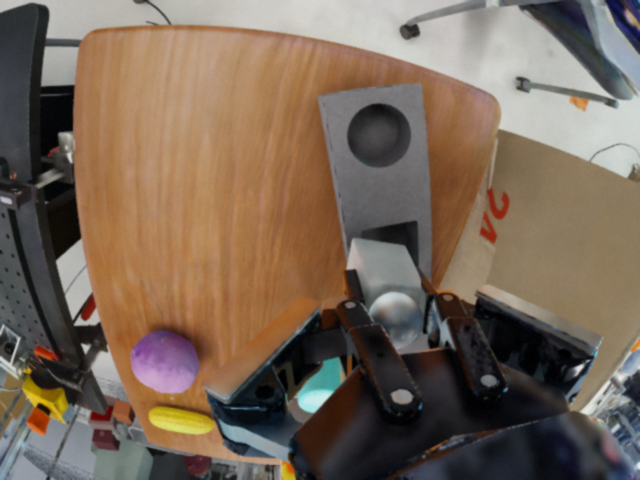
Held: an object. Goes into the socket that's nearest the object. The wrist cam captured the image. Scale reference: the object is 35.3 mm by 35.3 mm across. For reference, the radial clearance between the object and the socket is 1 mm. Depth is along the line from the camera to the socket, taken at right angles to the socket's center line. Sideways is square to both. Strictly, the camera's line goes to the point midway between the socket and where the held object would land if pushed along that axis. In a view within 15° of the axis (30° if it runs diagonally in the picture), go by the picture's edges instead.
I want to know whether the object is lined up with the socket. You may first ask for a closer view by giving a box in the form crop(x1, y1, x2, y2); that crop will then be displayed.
crop(300, 160, 530, 390)
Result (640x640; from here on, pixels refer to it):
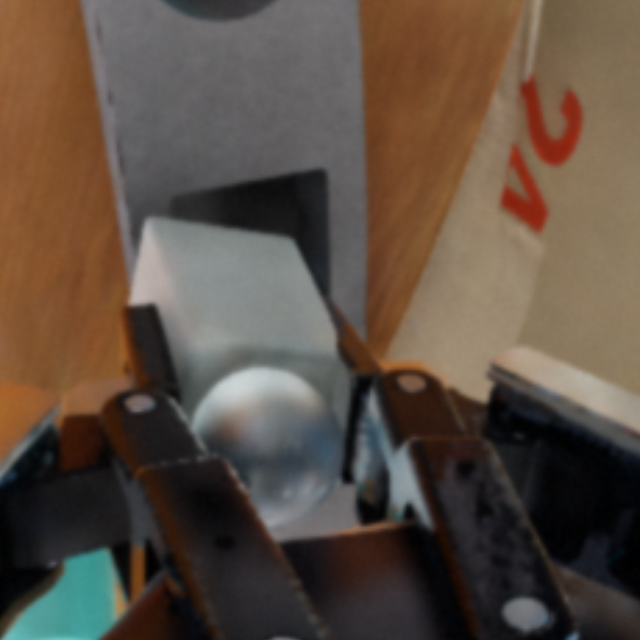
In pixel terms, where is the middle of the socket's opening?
(255, 252)
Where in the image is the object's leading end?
(205, 296)
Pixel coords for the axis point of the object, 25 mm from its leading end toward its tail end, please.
(223, 342)
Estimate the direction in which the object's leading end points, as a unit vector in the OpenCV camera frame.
[0.01, -0.29, 0.96]
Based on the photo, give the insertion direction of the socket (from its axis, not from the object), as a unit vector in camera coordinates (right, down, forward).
[-0.06, -0.45, 0.89]
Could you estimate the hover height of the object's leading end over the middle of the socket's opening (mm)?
4.8
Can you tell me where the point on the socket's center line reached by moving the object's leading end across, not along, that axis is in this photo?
(260, 262)
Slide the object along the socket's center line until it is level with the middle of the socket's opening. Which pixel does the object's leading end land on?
(201, 286)
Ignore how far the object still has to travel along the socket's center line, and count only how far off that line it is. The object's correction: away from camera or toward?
Toward the camera.
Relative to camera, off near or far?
Far
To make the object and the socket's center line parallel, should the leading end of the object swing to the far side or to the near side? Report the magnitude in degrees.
10° to the near side
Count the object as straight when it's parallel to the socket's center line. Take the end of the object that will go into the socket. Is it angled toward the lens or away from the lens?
Away from the lens
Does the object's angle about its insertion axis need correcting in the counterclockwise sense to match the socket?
Yes.
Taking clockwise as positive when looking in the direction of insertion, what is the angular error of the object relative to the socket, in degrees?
19°
